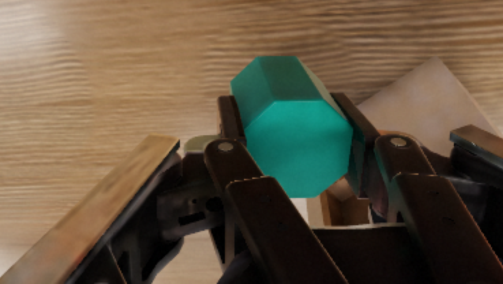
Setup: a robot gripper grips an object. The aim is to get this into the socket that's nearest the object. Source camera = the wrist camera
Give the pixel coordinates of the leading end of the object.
[316, 151]

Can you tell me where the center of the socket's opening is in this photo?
[373, 206]

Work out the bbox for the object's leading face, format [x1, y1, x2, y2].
[287, 110, 354, 201]

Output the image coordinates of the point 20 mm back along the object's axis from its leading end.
[281, 119]

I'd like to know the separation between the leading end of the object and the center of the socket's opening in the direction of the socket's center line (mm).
33.0

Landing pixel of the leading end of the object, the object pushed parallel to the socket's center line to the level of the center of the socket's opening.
[370, 202]

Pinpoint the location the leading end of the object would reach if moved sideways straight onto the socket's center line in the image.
[318, 154]

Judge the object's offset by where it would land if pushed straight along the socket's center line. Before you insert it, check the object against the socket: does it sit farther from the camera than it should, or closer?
Farther

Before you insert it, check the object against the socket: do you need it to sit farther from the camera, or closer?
Closer

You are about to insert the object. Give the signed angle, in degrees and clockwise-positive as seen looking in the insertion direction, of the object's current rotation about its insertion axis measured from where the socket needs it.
-11°

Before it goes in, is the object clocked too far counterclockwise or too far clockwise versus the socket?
counterclockwise

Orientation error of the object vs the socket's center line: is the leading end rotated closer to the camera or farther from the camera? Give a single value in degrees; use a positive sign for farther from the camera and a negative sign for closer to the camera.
2

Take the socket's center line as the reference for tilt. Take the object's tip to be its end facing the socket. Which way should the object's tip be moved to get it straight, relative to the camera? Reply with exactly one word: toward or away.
toward

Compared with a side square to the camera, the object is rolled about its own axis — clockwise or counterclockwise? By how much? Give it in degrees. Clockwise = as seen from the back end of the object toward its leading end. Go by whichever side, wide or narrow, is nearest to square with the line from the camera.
13 deg clockwise

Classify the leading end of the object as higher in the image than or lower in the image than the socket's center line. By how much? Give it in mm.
0.2 mm higher
